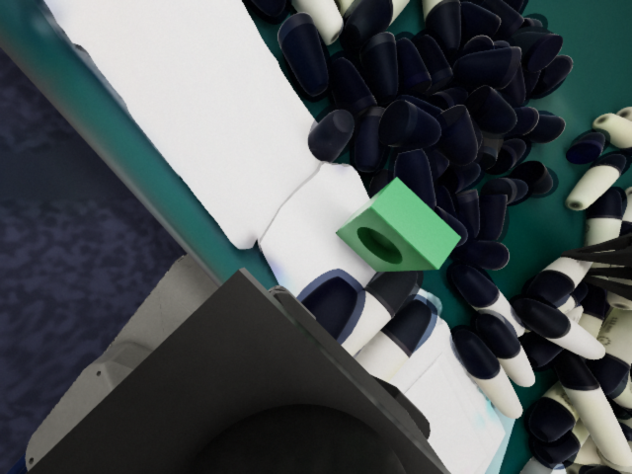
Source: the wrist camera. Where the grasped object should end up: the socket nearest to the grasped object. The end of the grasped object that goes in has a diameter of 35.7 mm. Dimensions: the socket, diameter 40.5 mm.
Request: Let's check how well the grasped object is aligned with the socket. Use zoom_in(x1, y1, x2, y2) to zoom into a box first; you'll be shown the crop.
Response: zoom_in(310, 170, 460, 320)
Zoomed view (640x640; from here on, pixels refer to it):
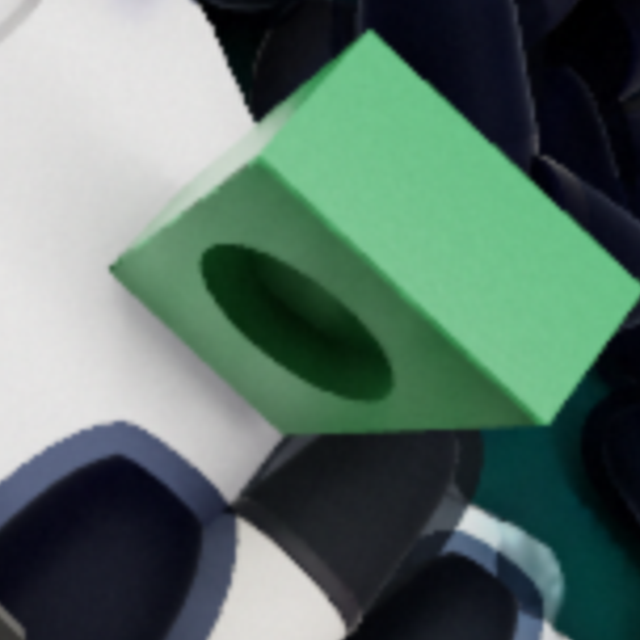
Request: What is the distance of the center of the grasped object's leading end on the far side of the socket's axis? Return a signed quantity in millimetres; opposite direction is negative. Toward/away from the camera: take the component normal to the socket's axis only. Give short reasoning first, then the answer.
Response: Leading end at [179, 467], socket at [291, 324]
Gap along the axis ≈ 34.8 mm
Pushed straight in, it lands at [305, 315]
Its miss has a component of 16.5 px towards the camera
Scale that way ≈ 2.25 px/mm
Offset = 16.5 / 2.25 = 7.3 mm
=> -7.3
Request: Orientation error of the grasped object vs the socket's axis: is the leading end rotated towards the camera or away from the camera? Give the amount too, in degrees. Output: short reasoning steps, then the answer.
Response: If it were straight, the grasped object would be seen about 78° from end-on
It's seen about 77° from end-on
Its tail end leans 78 - 77 = 1° towards the camera, so its leading end points away from the camera
=> 1° away
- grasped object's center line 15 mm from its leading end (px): [120, 538]
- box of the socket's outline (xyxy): [199, 244, 393, 402]
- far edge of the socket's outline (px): [266, 355]
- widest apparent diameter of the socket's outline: 234 px
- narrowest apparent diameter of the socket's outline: 88 px
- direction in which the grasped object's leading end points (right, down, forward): [0.67, -0.70, 0.26]
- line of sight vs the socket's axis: 67°
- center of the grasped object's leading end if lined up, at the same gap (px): [169, 471]
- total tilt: 1°
